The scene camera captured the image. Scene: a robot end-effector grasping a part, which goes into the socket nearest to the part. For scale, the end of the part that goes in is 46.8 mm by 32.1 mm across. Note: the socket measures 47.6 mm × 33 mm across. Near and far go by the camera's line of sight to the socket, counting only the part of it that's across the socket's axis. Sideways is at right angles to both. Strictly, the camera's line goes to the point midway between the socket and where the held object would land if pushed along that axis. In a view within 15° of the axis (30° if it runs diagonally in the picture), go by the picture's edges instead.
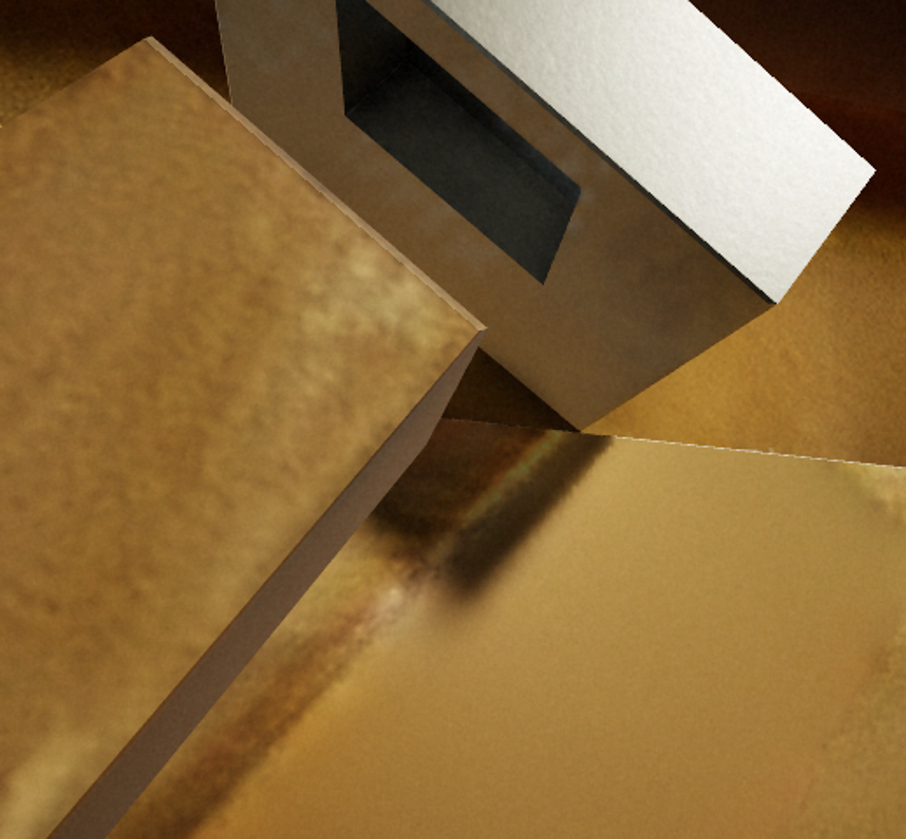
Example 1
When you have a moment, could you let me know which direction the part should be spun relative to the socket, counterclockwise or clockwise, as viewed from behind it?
Counterclockwise
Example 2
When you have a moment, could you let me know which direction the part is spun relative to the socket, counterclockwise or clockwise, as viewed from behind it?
Clockwise
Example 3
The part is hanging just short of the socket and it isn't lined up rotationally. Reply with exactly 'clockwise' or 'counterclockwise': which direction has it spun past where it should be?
clockwise
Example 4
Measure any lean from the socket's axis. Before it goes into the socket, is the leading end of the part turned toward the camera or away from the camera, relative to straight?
away
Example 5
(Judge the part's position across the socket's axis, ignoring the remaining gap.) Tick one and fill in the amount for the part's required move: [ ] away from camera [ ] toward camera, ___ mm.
Away from camera, 26.4 mm
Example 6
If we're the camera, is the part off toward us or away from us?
toward us
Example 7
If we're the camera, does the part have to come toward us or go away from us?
away from us
